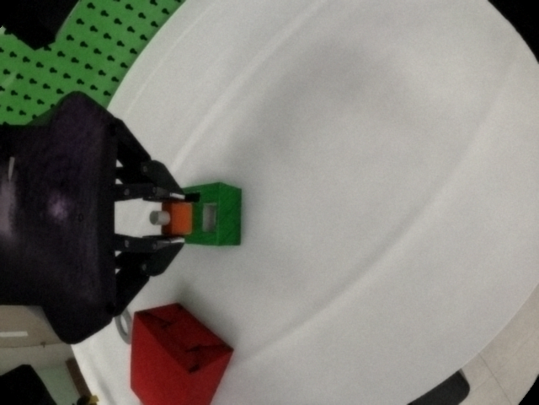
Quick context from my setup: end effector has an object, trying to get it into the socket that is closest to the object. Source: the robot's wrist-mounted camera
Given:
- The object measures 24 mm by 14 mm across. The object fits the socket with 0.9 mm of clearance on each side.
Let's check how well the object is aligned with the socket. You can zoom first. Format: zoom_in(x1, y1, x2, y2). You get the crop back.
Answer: zoom_in(140, 170, 240, 270)
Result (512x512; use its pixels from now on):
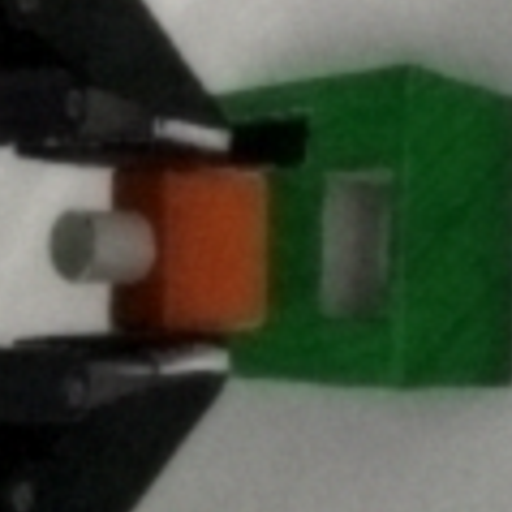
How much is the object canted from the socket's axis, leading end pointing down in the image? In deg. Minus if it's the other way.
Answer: -3
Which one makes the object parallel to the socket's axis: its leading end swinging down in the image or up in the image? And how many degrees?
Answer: 3 degrees down
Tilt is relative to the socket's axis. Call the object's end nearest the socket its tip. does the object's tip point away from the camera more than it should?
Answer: yes
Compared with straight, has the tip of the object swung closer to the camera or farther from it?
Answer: farther
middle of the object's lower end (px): x=241, y=249
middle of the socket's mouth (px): x=352, y=243
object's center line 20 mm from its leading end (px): x=152, y=247
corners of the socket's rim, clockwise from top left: x=322, y=171, x=389, y=166, x=384, y=320, x=316, y=317
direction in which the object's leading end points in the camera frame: [0.34, 0.07, 0.94]
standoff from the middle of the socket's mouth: 26.2 mm
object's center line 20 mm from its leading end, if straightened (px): x=141, y=238
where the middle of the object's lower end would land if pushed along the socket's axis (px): x=351, y=260
